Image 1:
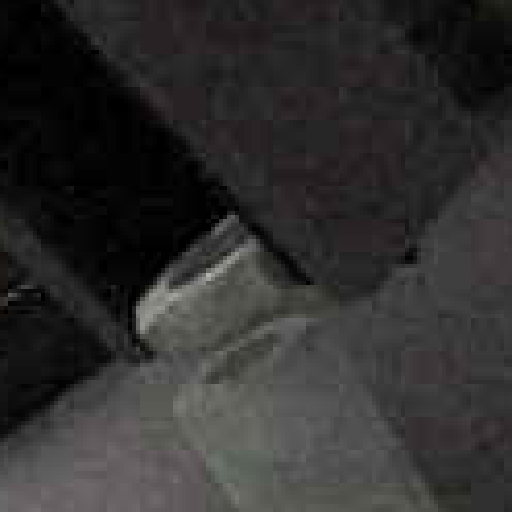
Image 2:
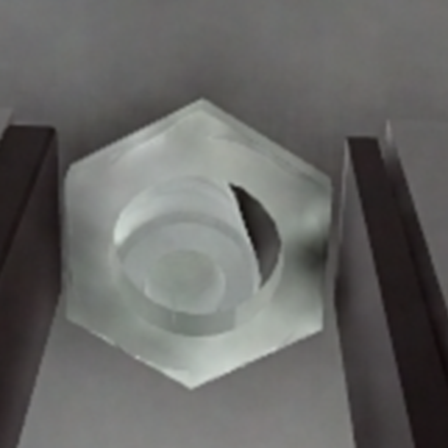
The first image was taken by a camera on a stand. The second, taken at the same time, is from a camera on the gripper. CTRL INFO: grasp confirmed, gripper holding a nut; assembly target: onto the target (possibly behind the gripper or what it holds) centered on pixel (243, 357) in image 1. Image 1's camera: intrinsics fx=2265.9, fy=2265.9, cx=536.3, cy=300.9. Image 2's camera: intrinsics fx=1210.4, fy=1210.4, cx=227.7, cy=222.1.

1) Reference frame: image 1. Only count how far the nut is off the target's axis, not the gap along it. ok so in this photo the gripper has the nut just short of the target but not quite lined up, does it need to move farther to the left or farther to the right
farther to the left
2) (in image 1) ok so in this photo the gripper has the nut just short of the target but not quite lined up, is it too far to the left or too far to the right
too far to the right
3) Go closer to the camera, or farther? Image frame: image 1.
Closer.
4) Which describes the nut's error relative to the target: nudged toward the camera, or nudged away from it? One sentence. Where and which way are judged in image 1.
It's nudged away from the camera.
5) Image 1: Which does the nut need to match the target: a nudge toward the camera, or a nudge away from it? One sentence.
It needs a nudge toward the camera.
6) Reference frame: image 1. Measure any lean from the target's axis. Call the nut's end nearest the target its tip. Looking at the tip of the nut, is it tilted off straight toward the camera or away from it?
Toward
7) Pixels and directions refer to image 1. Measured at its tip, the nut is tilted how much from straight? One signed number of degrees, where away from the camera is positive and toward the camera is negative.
-3.2°
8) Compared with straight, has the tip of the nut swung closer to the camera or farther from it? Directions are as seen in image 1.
closer
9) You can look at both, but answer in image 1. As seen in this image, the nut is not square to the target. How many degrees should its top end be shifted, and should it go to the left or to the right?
6.9 degrees, to the right
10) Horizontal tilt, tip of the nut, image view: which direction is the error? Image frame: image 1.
Right
